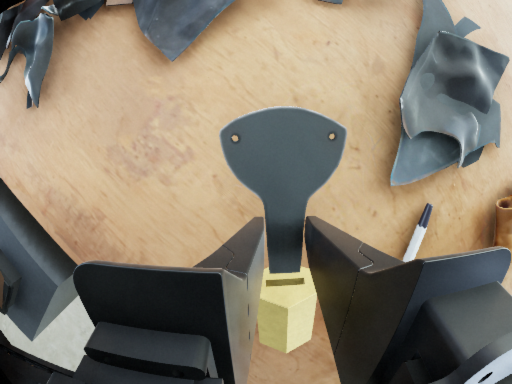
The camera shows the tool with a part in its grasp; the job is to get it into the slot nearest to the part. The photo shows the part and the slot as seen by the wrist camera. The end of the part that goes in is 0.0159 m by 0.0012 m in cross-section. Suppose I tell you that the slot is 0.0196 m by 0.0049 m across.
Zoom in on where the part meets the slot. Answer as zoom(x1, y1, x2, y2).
zoom(210, 120, 400, 310)
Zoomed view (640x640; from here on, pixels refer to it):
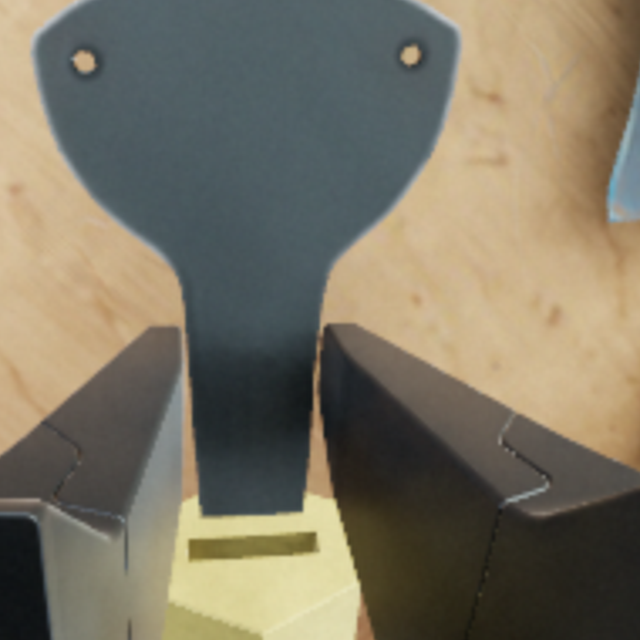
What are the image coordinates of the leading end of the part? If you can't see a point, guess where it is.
(251, 513)
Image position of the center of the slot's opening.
(253, 546)
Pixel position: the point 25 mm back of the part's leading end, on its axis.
(251, 354)
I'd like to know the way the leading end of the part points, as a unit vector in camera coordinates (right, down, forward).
[0.05, 0.94, 0.35]
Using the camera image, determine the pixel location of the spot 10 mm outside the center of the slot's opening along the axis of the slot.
(253, 497)
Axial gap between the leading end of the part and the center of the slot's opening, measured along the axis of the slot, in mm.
11.0 mm
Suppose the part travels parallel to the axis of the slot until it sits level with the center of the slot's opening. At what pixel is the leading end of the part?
(251, 568)
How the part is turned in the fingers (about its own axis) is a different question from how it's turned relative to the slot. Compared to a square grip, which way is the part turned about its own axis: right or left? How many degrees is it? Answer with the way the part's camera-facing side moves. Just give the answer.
1 deg left
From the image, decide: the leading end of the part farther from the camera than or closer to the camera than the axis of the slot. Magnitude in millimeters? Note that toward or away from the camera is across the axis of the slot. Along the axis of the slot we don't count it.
4.7 mm closer
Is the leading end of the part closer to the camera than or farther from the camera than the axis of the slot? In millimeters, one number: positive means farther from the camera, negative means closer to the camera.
-4.7
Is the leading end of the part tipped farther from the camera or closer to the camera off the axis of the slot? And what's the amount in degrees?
5 deg closer
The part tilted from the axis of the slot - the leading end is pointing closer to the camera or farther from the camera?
Closer
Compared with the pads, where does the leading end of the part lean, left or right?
Right
